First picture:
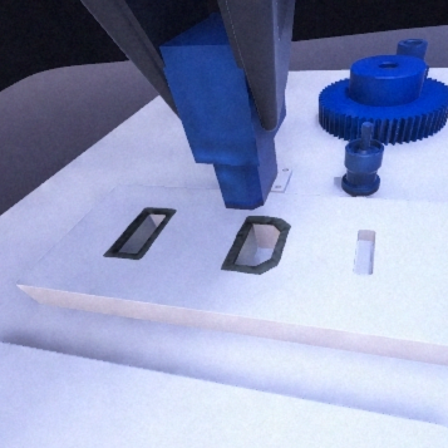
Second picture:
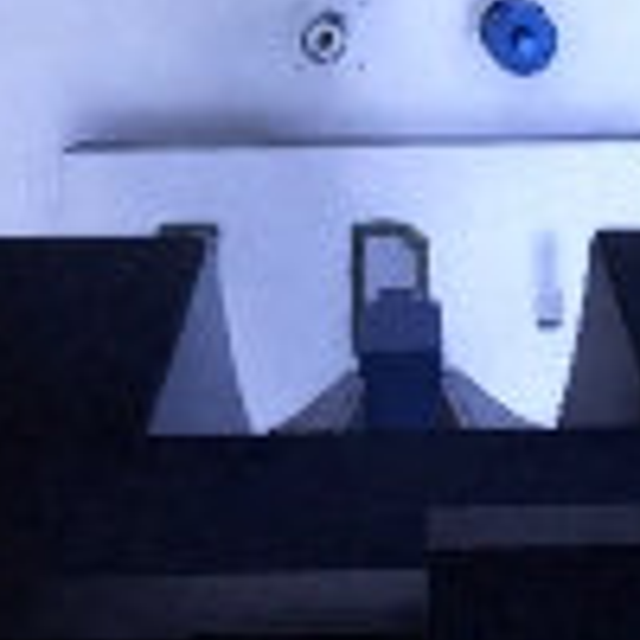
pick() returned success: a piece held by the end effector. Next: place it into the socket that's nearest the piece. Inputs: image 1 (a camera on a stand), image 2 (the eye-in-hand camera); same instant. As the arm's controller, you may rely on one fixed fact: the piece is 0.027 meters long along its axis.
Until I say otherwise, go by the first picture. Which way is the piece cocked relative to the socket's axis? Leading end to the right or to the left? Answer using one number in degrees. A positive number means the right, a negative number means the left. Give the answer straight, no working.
0
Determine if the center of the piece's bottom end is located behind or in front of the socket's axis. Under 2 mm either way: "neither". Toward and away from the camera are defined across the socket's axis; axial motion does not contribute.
In front
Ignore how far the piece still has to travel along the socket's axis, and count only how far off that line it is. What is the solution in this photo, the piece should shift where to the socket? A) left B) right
A
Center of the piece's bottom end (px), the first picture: (254, 187)
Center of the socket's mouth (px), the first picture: (259, 242)
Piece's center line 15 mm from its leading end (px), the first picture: (240, 112)
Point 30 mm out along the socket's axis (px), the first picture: (233, 125)
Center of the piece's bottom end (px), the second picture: (402, 341)
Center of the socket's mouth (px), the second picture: (389, 288)
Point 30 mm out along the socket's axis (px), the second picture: (385, 366)
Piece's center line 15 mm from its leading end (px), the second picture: (402, 387)
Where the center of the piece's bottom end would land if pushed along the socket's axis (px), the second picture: (403, 297)
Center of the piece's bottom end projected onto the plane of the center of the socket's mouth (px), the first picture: (266, 247)
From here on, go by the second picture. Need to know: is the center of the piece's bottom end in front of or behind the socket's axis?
Behind
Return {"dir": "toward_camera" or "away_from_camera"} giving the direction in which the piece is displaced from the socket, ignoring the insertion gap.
{"dir": "away_from_camera"}
